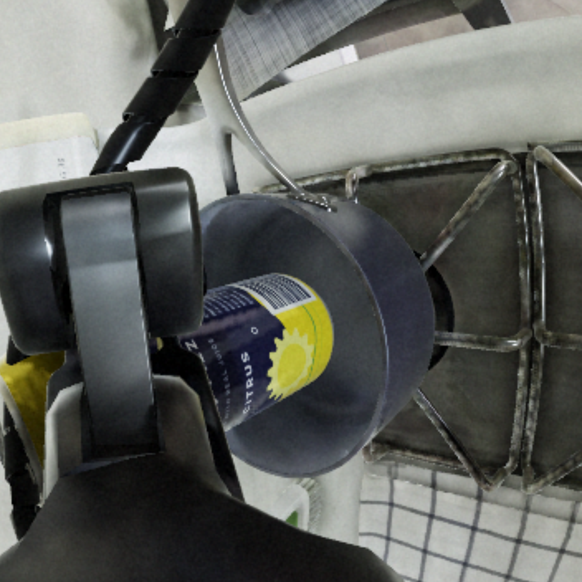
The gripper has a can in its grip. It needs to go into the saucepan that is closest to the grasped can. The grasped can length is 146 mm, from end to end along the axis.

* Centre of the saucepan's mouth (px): (251, 344)
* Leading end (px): (293, 326)
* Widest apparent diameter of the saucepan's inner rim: 283 px
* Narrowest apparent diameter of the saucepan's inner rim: 204 px
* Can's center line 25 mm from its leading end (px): (261, 340)
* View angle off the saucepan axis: 45.6 degrees
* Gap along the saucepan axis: 1 mm
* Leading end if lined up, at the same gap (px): (249, 345)
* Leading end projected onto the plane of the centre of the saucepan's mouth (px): (294, 326)
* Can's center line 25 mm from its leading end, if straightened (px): (261, 339)
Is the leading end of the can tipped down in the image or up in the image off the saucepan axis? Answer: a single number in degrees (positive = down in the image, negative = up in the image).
0.0
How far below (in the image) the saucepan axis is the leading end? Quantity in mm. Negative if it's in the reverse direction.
0
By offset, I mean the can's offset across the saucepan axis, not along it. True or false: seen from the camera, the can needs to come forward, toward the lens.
False
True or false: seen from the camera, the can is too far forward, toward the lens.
True
